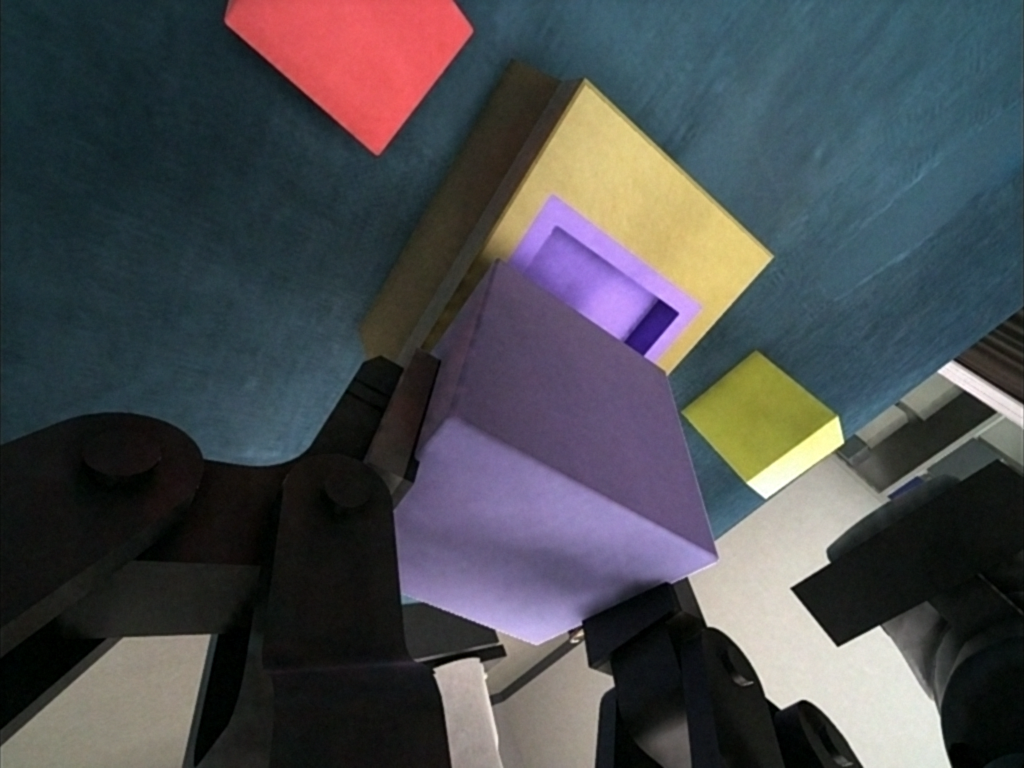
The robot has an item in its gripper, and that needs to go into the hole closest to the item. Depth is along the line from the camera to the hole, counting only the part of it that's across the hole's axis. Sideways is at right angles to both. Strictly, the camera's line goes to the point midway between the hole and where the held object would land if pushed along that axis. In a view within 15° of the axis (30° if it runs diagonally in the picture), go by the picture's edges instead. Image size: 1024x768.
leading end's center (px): [525, 383]
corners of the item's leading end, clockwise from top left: [497, 255], [666, 370], [545, 471], [401, 394]
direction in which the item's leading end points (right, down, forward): [0.10, -0.63, 0.77]
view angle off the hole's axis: 33°
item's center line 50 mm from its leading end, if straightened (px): [591, 541]
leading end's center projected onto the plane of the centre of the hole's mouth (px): [511, 347]
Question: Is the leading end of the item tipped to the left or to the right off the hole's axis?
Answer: right
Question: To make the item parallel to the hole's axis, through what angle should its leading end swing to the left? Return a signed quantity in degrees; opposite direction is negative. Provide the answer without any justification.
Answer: 18
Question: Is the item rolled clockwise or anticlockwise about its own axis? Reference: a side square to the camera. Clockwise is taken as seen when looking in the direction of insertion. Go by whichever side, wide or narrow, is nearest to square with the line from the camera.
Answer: clockwise
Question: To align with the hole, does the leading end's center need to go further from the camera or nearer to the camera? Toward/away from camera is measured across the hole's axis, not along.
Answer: further
